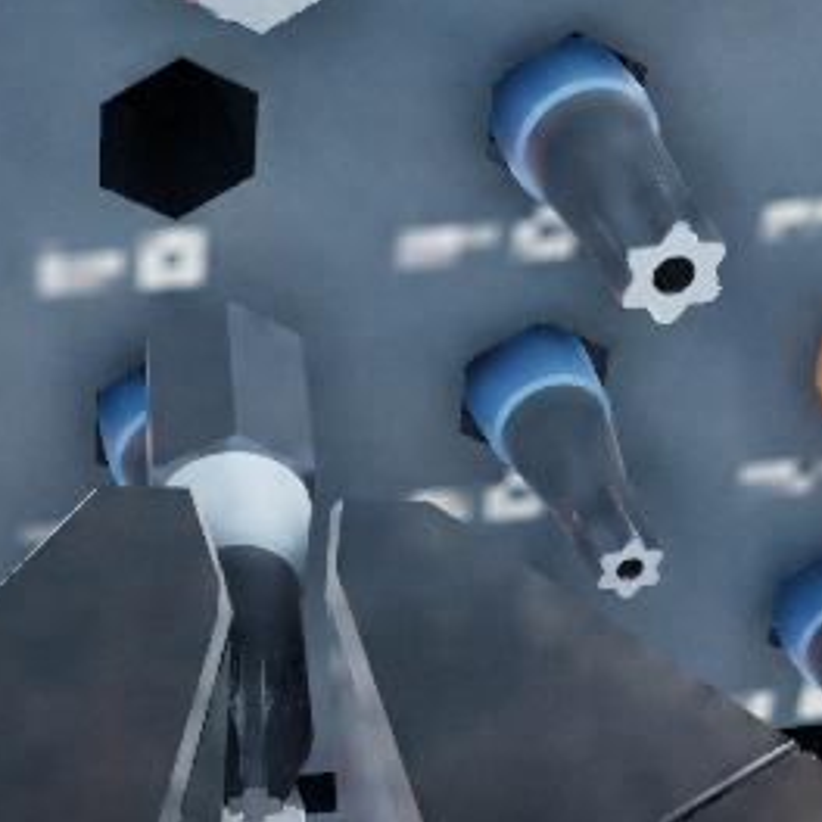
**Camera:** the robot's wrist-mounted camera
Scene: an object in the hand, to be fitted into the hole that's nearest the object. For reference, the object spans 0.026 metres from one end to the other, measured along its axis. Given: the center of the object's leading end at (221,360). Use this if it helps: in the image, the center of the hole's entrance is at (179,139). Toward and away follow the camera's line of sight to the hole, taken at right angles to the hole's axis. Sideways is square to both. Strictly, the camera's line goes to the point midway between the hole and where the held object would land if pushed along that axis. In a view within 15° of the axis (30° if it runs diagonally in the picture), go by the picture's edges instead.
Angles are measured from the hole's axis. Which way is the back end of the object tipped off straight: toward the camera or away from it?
The back end is tipped away from the camera.

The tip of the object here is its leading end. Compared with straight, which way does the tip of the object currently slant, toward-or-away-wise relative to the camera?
Toward the camera

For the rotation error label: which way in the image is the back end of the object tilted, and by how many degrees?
Left, 10.0°

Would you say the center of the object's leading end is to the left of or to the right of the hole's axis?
Left

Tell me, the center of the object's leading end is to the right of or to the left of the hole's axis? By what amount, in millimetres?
Left, 1.8 mm

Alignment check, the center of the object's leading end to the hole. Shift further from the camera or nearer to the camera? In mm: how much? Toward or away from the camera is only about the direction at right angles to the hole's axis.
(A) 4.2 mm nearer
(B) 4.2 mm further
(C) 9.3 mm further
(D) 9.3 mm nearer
A

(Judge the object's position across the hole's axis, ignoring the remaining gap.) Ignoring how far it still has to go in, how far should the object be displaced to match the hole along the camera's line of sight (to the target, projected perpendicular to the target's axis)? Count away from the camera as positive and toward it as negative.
-4.2 mm
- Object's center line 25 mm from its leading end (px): (253,793)
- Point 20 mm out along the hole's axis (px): (277,377)
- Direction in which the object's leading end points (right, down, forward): [0.01, -0.62, 0.78]
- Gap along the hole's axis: 11.4 mm
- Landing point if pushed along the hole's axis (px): (171,229)
